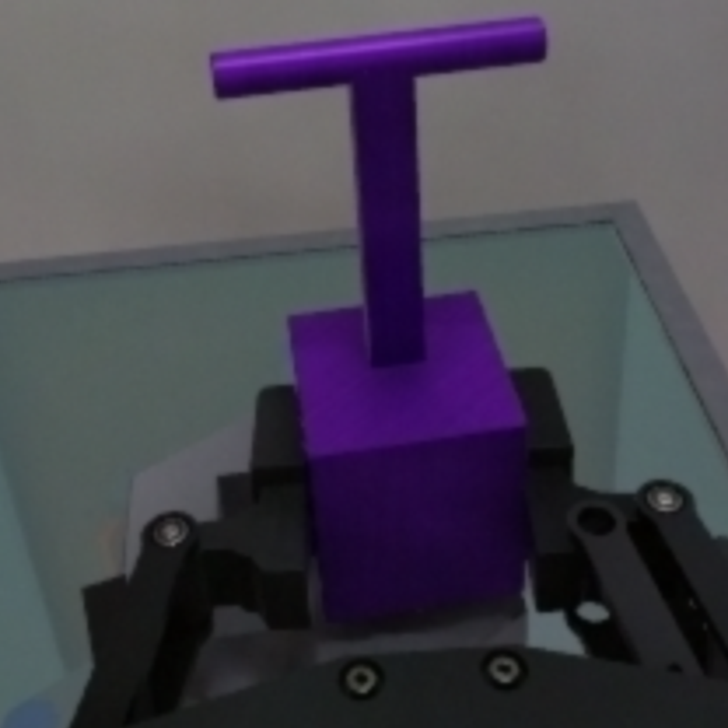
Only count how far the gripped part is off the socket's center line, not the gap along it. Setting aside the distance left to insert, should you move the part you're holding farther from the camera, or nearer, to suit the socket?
Farther

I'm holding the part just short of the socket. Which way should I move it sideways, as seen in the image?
Left.

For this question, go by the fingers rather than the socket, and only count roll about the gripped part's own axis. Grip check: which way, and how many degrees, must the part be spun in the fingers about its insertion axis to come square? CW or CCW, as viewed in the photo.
CW 6°

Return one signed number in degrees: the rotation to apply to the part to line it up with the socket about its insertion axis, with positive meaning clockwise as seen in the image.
2
